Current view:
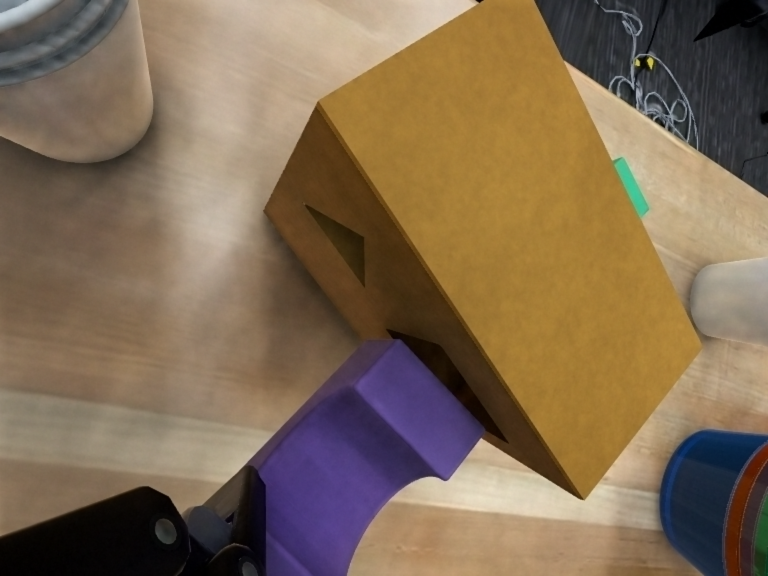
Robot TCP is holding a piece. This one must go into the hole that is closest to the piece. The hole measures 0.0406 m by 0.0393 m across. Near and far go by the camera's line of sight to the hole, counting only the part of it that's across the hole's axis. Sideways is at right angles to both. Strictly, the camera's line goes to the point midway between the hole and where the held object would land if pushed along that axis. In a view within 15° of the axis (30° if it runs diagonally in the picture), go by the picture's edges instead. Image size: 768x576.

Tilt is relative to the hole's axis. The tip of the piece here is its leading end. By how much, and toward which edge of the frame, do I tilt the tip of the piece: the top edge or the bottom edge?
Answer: 5° toward the bottom edge
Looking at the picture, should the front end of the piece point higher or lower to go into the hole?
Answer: lower
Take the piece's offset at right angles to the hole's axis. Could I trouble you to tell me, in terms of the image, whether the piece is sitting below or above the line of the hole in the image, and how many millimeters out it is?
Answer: Above, 5.0 mm
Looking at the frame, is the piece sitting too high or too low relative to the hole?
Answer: Too high
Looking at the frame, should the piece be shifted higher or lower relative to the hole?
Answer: Lower
